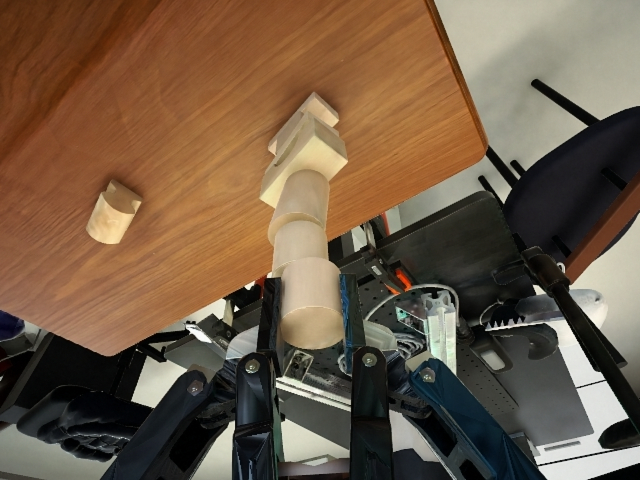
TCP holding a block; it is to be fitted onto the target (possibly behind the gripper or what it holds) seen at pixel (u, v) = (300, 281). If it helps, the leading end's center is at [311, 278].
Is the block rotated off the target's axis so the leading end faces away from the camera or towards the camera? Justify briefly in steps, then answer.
If it were straight, the block would be seen about 48° from end-on
It's seen about 45° from end-on
Its back end leans 48 - 45 = 3° towards the camera, so its leading end points away from the camera
Final answer: Away

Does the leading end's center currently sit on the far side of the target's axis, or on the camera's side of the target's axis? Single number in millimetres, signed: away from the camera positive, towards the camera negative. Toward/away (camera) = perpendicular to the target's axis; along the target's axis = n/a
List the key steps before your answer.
Leading end at [311, 278], target at [300, 281]
Gap along the axis ≈ 1.5 mm
Pushed straight on, it lands at [311, 276]
Its miss has a component of 4.8 px towards the camera
Scale that way ≈ 1.38 px/mm
Offset = 4.8 / 1.38 = 3.5 mm
Final answer: -3.5

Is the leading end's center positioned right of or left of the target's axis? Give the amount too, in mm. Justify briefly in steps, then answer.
Leading end at [311, 278], target at [300, 281]
Gap along the axis ≈ 1.5 mm
Pushed straight on, it lands at [311, 276]
Its miss has a component of 10.8 px right
Scale that way ≈ 2.07 px/mm
Offset = 10.8 / 2.07 = 5.2 mm
Final answer: Right, 5.2 mm

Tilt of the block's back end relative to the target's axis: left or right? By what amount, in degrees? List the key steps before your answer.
Leading end at [311, 278]
20 mm back along its center line: [312, 311]
If it were straight, that would be at [312, 313]
The difference has a component of 0.3 px left
At about 2.3 px/mm, that's 0.3 / 2.3 = 0.1 mm
Its back end leans asin(0.1 / 20) = 0° that way
Final answer: 0°
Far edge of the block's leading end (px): [311, 299]
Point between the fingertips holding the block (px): [311, 288]
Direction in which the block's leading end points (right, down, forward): [-0.03, -0.63, 0.78]
